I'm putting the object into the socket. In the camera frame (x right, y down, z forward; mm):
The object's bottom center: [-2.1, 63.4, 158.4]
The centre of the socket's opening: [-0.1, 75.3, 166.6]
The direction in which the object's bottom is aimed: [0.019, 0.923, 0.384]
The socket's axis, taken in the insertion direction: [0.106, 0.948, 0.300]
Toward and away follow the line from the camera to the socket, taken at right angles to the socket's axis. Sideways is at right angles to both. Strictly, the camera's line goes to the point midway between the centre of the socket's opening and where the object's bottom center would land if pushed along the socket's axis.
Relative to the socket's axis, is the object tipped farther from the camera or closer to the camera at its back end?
Closer

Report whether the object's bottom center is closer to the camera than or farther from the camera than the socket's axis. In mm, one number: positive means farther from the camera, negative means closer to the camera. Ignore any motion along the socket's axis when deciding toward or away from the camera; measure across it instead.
-4.1

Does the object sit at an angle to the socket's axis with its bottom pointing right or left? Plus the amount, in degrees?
Left, 4°

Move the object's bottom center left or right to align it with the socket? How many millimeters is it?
Right, 0.9 mm
